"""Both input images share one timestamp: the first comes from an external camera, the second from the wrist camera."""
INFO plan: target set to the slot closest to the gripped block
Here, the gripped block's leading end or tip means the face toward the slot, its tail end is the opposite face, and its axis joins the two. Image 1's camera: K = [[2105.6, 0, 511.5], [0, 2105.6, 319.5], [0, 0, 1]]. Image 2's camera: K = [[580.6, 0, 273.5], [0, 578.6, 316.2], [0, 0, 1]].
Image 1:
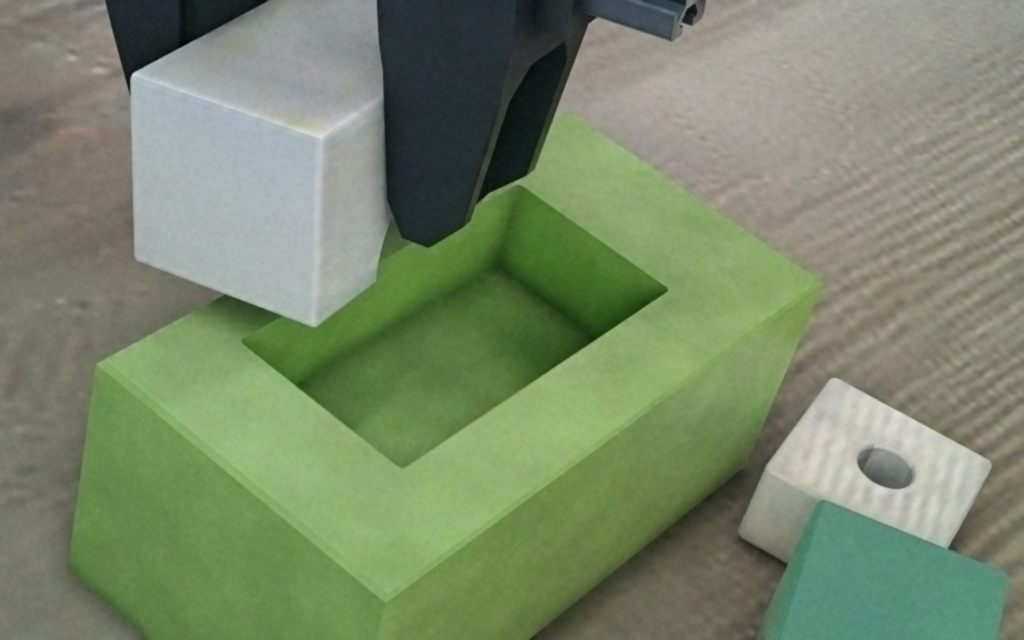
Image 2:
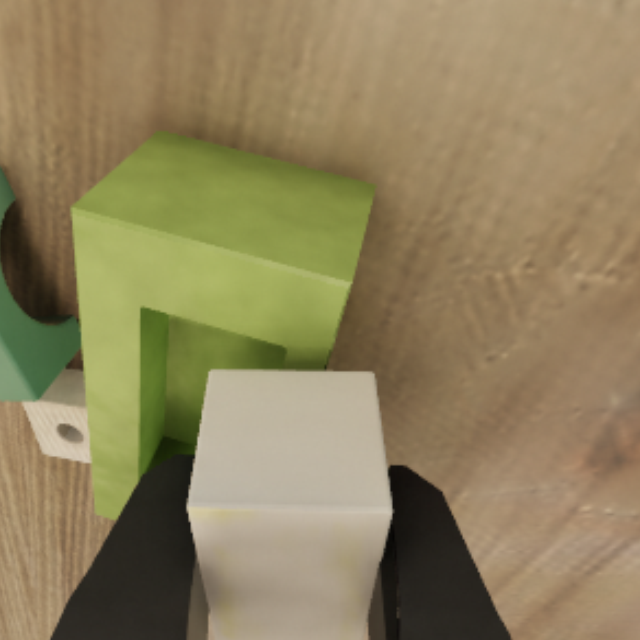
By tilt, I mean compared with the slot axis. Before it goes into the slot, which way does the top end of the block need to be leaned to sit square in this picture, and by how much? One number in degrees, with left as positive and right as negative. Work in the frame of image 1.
-9°
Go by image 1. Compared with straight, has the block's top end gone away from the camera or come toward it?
Away
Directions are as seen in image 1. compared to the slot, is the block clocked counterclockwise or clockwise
counterclockwise
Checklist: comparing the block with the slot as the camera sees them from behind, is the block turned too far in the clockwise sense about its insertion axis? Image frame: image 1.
No
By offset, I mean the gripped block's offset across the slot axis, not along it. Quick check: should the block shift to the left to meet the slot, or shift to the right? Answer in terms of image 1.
It should shift to the right.
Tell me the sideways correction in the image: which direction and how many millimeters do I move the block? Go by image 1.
Right, 20.8 mm
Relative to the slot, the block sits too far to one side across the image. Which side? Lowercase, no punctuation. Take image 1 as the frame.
left
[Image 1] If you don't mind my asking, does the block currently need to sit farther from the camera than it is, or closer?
closer
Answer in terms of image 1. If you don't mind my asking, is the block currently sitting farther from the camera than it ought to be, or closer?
farther
